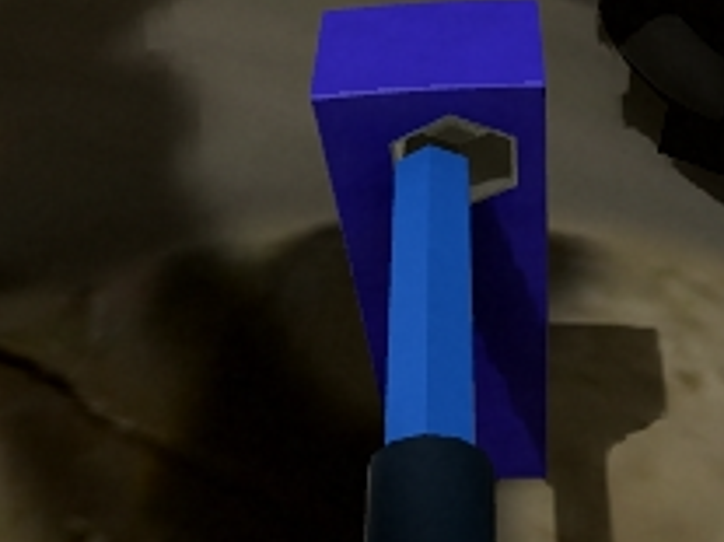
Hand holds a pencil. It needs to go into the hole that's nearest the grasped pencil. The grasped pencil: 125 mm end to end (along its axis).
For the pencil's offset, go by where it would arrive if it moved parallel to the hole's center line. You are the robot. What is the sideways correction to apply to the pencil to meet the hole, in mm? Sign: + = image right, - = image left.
+2 mm
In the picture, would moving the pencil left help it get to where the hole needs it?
No
